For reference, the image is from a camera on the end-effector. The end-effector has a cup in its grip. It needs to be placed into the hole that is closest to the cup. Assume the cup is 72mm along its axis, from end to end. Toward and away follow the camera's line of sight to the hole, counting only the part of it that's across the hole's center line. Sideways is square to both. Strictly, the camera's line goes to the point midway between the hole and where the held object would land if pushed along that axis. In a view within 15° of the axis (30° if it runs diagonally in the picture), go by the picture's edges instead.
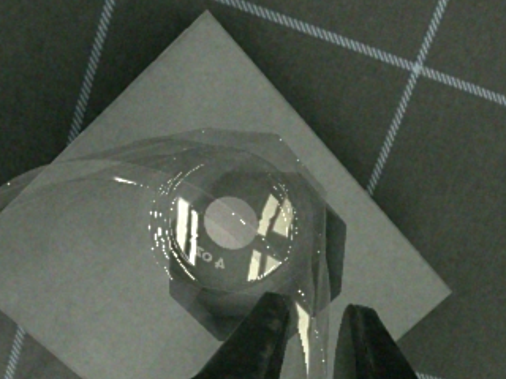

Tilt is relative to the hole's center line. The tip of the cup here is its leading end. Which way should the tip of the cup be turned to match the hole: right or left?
Left
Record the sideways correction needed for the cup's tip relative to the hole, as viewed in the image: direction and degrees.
Left, 23°
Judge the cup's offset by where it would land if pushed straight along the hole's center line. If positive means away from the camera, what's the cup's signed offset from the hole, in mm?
-19 mm
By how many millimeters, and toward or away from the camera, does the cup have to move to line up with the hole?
19 mm away from the camera.
